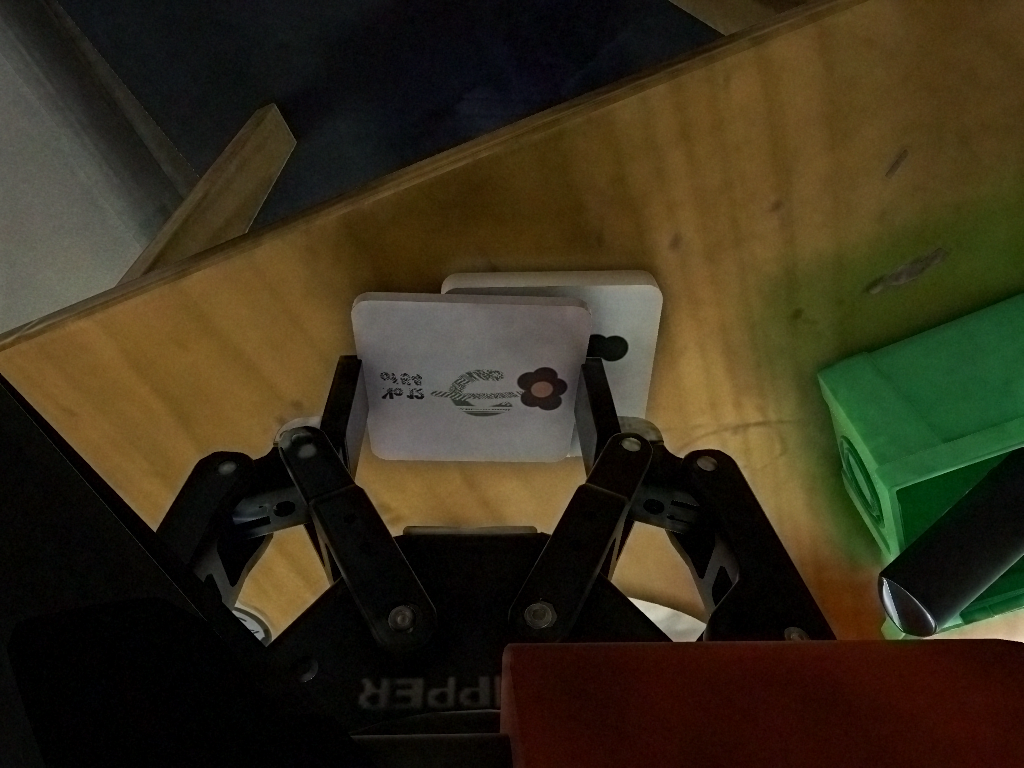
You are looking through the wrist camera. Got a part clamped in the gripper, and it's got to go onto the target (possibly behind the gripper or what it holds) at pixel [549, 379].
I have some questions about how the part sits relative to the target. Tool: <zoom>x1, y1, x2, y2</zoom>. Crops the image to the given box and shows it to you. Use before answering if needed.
<zoom>200, 30, 820, 650</zoom>
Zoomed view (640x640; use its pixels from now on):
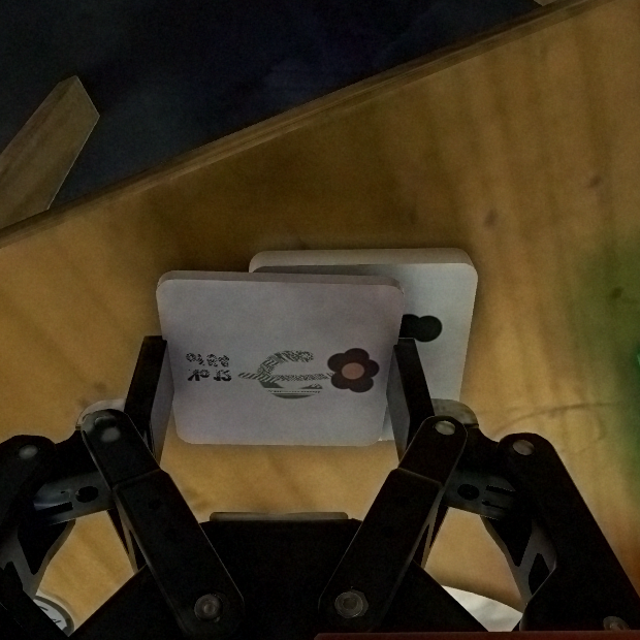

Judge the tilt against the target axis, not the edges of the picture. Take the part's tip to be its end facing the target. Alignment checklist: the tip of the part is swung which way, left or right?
right

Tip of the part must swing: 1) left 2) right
1

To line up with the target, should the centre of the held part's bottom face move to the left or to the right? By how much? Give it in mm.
25.5 mm right

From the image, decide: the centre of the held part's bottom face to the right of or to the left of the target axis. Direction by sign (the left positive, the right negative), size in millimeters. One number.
25.5

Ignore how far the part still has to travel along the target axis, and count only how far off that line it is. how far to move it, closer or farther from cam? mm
farther, 6.5 mm

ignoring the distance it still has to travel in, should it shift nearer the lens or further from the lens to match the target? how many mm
further from the lens, 6.5 mm

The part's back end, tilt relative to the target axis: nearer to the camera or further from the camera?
Further

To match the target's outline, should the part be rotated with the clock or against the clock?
against

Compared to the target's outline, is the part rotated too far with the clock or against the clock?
with

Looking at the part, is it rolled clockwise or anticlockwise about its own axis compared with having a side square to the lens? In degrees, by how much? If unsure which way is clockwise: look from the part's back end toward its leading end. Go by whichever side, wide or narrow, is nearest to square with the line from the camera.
0°
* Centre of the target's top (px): (360, 360)
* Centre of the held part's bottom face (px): (280, 364)
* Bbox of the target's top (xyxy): [247, 263, 484, 443]
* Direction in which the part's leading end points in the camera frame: [-0.03, -0.70, 0.72]
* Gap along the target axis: 7.6 mm
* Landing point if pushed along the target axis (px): (280, 350)
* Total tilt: 9°
